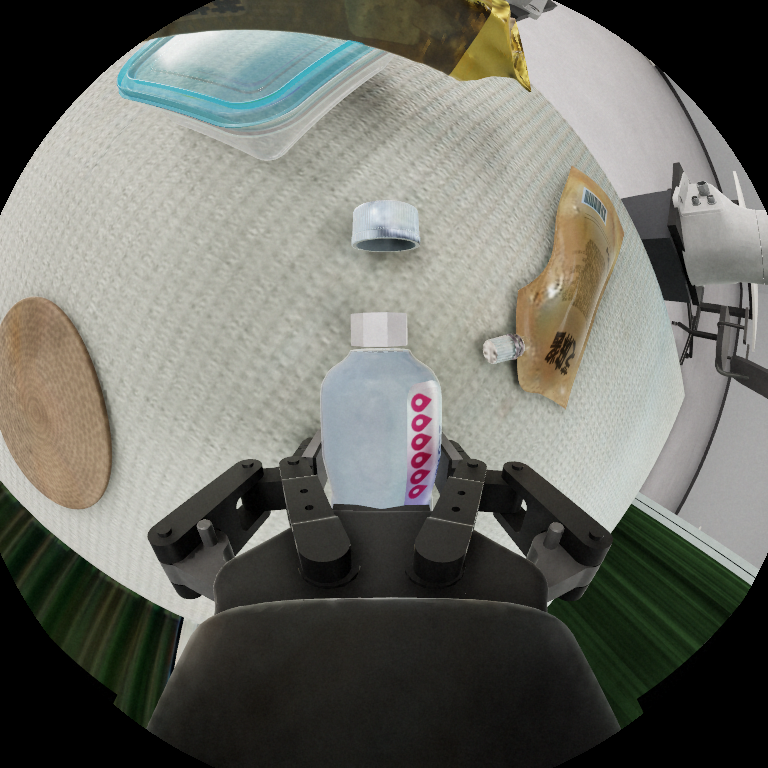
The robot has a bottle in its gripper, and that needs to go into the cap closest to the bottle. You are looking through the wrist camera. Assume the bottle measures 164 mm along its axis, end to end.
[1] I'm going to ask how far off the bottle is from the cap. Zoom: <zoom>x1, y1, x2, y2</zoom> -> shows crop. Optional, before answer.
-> <zoom>190, 210, 570, 590</zoom>
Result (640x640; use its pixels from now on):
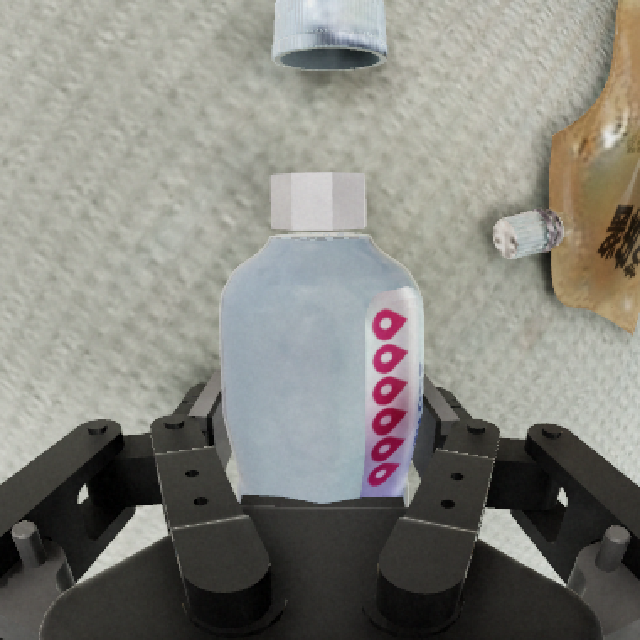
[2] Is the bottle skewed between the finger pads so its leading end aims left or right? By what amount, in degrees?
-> left, 1°
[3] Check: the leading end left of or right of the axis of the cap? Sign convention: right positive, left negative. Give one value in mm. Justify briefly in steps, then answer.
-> Leading end at (319, 174), cap at (329, 59)
Gap along the axis ≈ 31.3 mm
Pushed straight in, it lands at (319, 56)
Its miss has a component of 10.9 px left
Scale that way ≈ 3.83 px/mm
Offset = 10.9 / 3.83 = 2.8 mm
So: -2.8
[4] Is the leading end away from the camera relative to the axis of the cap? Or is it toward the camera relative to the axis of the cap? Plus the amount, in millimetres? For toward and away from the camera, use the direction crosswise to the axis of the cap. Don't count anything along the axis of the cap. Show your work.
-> Leading end at (319, 174), cap at (329, 59)
Gap along the axis ≈ 31.3 mm
Pushed straight in, it lands at (319, 56)
Its miss has a component of 3.2 px toward the camera
Scale that way ≈ 0.81 px/mm
Offset = 3.2 / 0.81 = 4.0 mm
So: toward, 4.0 mm
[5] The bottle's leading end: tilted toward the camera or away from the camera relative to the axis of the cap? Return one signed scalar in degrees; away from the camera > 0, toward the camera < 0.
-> 3
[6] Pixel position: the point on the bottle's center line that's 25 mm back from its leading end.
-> (319, 269)
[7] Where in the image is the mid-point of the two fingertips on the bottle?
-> (321, 402)
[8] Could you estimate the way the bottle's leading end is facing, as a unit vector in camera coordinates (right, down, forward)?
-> [0.00, -0.98, -0.20]
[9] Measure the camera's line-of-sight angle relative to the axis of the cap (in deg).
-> 78°
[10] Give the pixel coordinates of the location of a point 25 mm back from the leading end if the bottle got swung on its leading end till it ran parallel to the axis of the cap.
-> (319, 268)
